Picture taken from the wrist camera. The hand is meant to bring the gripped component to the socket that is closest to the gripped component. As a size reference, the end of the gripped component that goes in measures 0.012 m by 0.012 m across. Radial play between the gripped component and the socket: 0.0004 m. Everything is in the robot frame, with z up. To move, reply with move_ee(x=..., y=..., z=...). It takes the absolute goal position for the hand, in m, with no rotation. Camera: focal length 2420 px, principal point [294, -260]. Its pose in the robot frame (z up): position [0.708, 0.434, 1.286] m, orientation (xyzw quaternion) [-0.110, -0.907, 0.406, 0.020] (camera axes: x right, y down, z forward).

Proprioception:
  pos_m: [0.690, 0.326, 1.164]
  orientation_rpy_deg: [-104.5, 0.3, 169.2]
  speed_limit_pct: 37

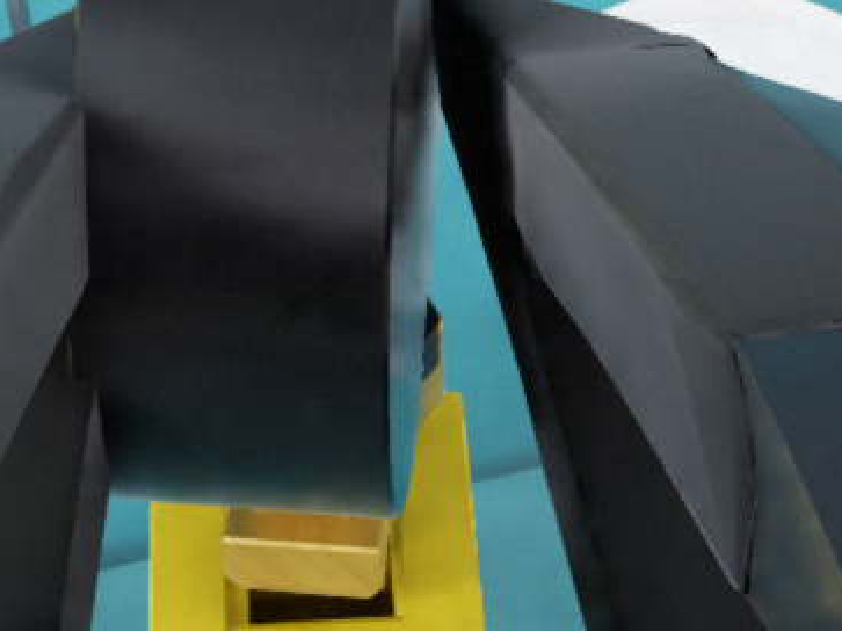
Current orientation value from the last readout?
[-104.5, 0.3, 169.2]
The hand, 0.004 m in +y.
move_ee(x=0.690, y=0.330, z=1.164)
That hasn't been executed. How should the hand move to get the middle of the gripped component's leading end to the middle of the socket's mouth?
move_ee(x=0.690, y=0.324, z=1.160)
